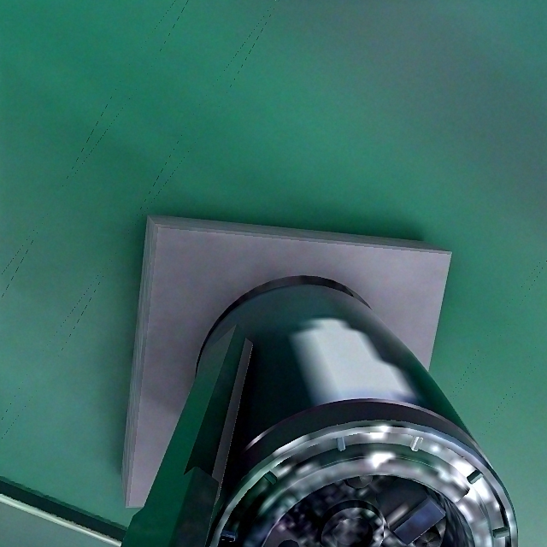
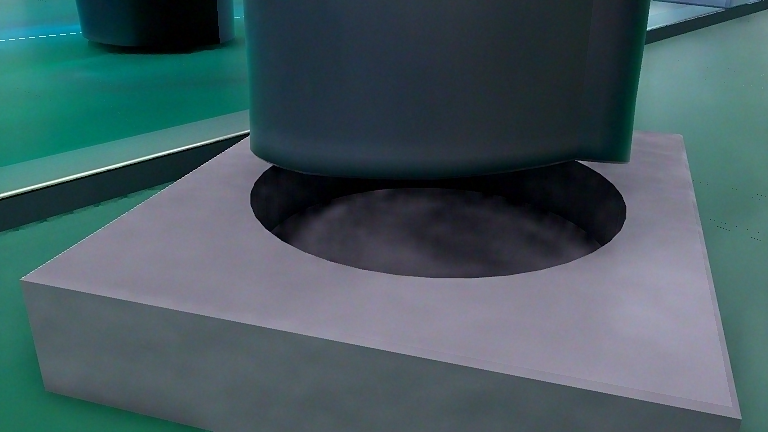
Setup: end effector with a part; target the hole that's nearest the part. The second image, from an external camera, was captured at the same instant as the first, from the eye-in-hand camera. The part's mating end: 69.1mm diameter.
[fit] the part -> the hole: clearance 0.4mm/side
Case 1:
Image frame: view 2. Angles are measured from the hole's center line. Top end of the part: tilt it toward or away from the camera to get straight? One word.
toward
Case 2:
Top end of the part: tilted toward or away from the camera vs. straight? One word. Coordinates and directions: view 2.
away
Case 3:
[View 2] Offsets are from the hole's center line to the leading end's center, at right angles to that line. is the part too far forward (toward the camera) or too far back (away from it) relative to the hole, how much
too far back, 1 mm
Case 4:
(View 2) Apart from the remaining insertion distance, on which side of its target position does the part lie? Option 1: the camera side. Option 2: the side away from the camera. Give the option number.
2
